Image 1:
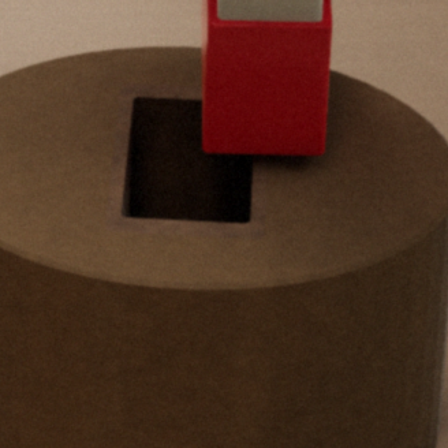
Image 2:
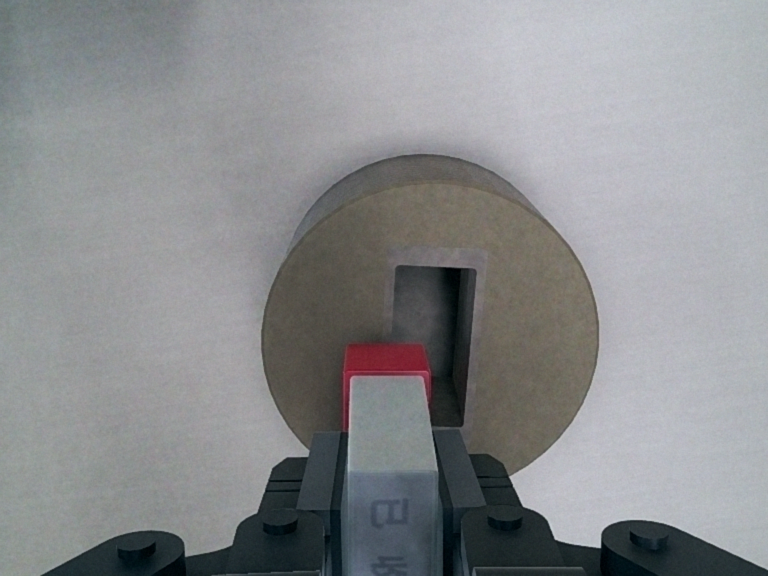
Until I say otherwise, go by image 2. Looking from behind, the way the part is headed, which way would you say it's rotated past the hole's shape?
Counterclockwise.
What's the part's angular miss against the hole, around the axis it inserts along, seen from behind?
2 degrees counterclockwise
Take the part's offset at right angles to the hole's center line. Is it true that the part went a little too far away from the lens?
Yes
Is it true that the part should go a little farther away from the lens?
No
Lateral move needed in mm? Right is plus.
12 mm
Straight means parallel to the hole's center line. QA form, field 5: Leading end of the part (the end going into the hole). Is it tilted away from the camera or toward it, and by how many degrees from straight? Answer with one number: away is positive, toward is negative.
7°
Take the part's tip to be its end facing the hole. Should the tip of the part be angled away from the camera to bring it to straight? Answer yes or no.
no
